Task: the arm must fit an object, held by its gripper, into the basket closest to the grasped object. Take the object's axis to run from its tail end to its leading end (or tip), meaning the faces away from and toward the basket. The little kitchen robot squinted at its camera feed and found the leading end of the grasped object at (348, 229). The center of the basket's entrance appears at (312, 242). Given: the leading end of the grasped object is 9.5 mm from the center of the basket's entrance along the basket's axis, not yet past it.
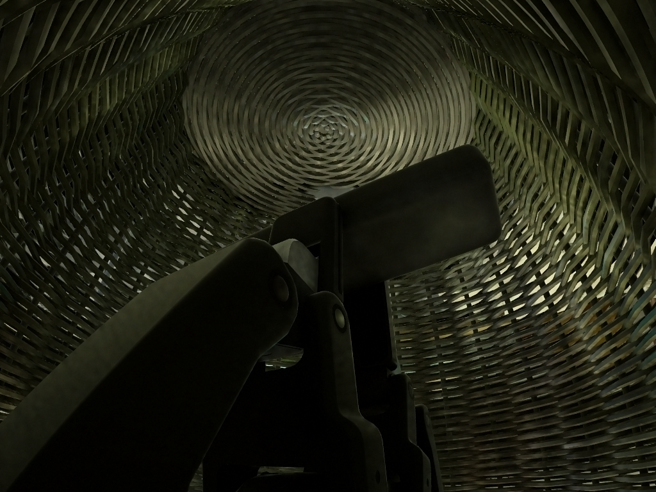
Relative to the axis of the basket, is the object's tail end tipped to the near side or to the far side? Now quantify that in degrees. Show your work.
Leading end at (348, 229)
10 mm back along its center line: (349, 250)
If it were straight, that would be at (348, 253)
The difference has a component of 2.6 px to the near side
At about 1.6 px/mm, that's 2.6 / 1.6 = 1.6 mm
Its tail end leans asin(1.6 / 10) = 9° that way, so its leading end points to the far side
=> near side, 9°
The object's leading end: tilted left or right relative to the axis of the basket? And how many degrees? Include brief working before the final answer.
Leading end at (348, 229)
10 mm back along its center line: (349, 250)
If it were straight, that would be at (348, 253)
The difference has a component of 0.8 px right
At about 2.93 px/mm, that's 0.8 / 2.93 = 0.3 mm
Its tail end leans asin(0.3 / 10) = 2° that way, so its leading end points left
=> left, 2°
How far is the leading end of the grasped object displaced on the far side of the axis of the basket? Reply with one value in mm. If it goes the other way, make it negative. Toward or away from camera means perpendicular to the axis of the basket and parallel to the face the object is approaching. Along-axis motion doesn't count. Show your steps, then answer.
Leading end at (348, 229), basket at (312, 242)
Gap along the axis ≈ 9.5 mm
Pushed straight in, it lands at (347, 209)
Its miss has a component of 33.6 px to the near side
Scale that way ≈ 1.49 px/mm
Offset = 33.6 / 1.49 = 22.6 mm
=> -22.6
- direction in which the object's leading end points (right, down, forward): [-0.01, -0.73, 0.69]
